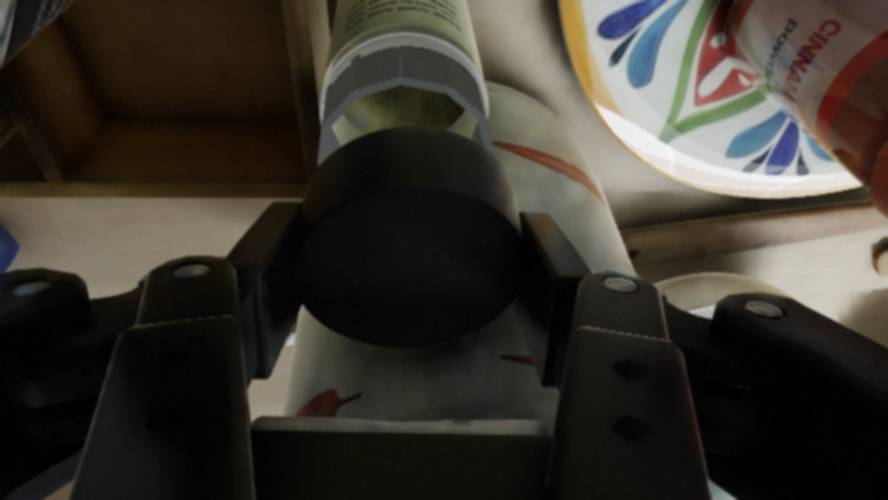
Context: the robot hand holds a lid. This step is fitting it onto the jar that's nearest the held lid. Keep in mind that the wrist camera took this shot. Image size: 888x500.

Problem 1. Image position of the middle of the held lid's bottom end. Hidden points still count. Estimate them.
(409, 217)
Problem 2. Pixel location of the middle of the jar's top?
(407, 159)
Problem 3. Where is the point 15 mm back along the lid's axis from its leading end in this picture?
(410, 264)
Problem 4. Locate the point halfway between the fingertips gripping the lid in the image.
(411, 245)
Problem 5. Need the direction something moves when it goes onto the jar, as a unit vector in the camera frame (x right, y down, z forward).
[-0.06, -0.70, 0.71]
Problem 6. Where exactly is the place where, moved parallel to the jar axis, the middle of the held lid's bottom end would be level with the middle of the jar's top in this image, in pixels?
(408, 173)
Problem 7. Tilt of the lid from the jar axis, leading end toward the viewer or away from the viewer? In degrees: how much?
0°
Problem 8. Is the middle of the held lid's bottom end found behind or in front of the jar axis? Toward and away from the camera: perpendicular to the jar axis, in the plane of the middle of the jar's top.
behind
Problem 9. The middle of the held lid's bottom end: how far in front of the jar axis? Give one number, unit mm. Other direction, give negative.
-4.3
